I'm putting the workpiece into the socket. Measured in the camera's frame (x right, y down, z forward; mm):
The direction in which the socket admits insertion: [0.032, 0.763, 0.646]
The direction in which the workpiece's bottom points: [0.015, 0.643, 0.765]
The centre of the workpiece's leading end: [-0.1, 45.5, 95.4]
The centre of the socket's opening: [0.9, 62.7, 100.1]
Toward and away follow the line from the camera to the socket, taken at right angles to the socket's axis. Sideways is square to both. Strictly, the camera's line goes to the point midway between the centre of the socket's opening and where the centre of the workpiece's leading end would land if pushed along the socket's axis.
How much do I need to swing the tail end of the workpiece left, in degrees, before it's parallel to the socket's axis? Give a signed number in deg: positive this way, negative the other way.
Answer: 0

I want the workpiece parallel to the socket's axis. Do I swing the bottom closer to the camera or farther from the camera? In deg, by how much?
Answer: closer, 10°

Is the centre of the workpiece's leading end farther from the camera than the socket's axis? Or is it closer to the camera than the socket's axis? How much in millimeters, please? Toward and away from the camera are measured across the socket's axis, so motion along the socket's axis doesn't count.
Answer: farther, 7.5 mm
